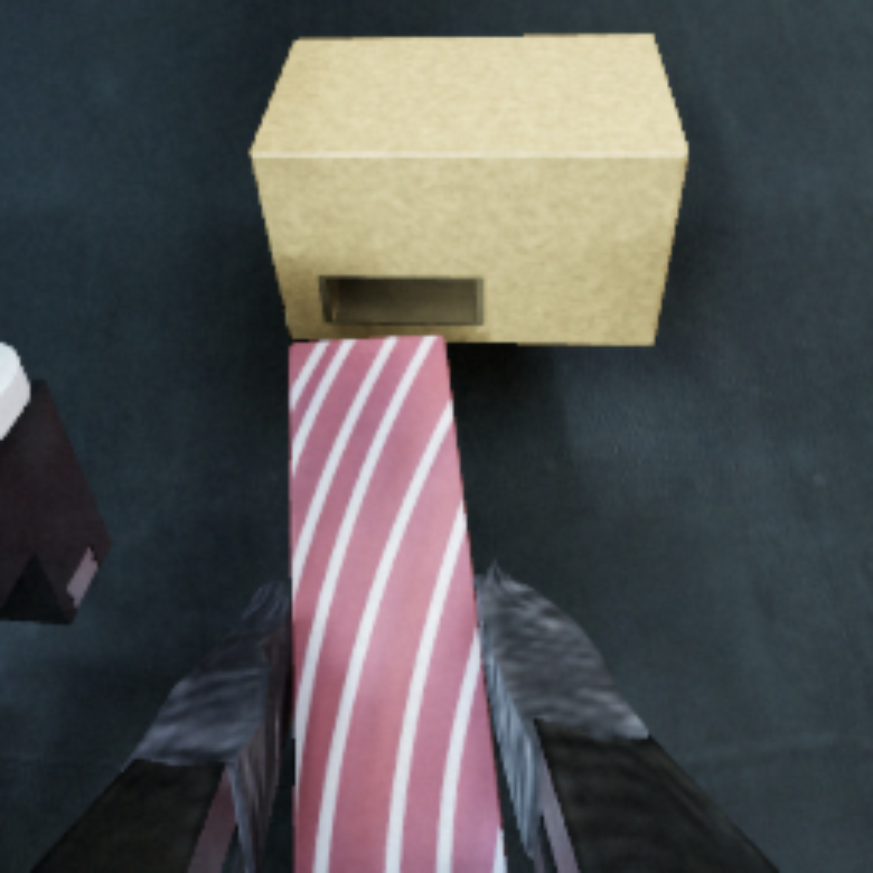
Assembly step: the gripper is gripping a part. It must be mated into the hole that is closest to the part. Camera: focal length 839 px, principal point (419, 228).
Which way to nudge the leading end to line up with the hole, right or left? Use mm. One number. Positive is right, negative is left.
+4.8

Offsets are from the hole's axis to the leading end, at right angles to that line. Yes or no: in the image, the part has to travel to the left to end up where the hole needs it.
No

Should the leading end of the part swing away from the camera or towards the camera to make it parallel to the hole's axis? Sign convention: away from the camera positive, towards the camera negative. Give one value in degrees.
+14

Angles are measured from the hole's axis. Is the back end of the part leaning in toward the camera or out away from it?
away

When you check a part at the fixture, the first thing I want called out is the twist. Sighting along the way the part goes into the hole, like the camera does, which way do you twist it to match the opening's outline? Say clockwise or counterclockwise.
counterclockwise

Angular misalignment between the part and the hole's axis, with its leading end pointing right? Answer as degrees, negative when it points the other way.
-11

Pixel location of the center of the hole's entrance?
(402, 301)

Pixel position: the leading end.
(367, 349)

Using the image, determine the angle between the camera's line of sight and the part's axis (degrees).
63

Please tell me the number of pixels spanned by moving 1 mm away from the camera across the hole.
4.0

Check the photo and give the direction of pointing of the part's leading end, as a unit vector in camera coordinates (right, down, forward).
[-0.09, -0.81, 0.57]

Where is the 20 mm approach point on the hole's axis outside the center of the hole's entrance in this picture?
(391, 388)

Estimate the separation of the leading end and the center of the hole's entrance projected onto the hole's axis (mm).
13.2

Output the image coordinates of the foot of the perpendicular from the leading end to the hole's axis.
(395, 356)

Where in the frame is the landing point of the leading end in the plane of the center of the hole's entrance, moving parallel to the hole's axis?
(376, 294)
